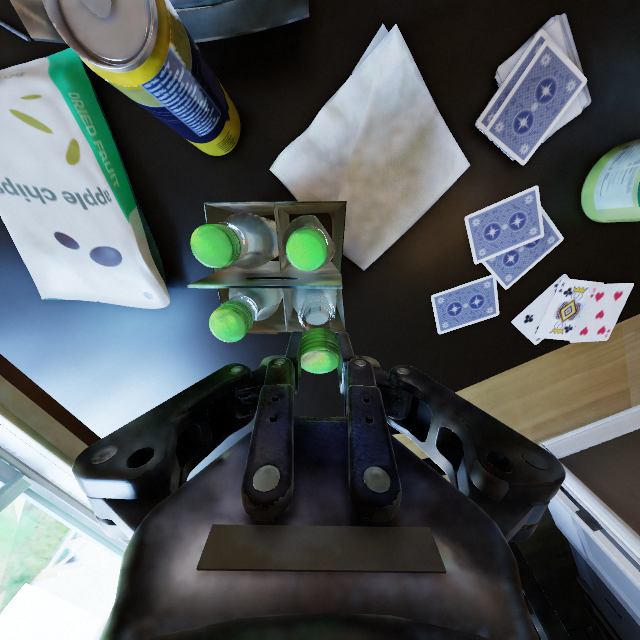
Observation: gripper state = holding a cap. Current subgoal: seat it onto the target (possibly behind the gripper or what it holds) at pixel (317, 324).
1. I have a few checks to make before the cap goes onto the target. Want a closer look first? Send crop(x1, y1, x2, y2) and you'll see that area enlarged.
crop(270, 280, 370, 380)
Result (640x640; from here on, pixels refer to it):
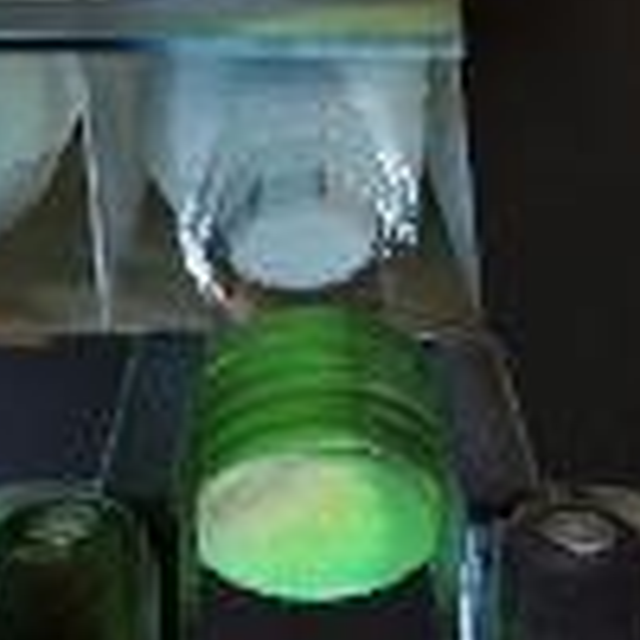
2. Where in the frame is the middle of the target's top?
[301, 286]
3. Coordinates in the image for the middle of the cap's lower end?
[313, 389]
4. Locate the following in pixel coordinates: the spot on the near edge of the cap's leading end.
[309, 304]
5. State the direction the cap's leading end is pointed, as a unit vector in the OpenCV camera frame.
[-0.03, -0.71, 0.71]
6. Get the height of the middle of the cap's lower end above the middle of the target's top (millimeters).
8.0
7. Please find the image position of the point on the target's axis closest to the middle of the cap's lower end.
[302, 315]
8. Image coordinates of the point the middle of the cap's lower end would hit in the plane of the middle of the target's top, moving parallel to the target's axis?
[312, 357]
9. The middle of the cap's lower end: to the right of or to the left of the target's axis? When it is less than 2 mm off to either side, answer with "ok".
ok
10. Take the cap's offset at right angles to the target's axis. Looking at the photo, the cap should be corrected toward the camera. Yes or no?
Yes
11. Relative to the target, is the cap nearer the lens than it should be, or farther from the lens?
Farther
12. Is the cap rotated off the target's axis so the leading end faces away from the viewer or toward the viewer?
Toward
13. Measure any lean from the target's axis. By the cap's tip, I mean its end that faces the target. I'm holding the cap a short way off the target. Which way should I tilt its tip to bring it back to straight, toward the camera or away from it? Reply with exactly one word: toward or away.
away
